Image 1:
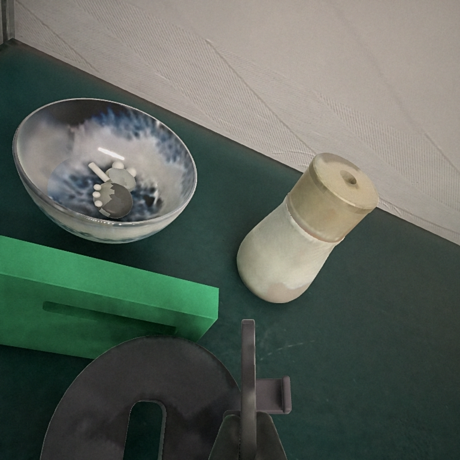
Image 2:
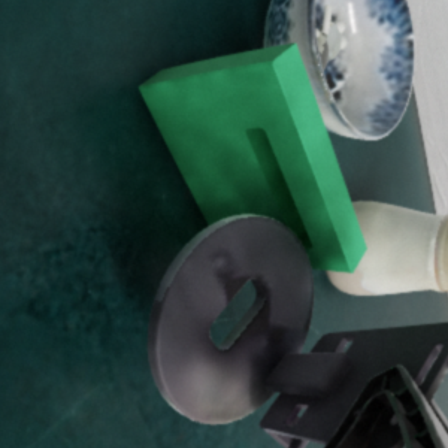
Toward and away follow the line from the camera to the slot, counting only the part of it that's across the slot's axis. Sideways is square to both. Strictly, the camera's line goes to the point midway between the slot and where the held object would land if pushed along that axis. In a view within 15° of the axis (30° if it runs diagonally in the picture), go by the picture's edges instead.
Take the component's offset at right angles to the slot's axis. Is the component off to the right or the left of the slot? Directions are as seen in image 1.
It's off to the right.
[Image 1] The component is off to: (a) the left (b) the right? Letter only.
b
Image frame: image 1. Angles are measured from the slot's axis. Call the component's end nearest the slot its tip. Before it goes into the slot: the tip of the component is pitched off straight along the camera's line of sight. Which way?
Toward the lens
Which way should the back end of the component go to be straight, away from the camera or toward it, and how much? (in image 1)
Toward the camera, 9 degrees.
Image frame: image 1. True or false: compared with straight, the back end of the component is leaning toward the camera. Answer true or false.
false
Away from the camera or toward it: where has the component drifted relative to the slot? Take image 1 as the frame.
Away from it
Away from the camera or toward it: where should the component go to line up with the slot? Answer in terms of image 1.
Toward it
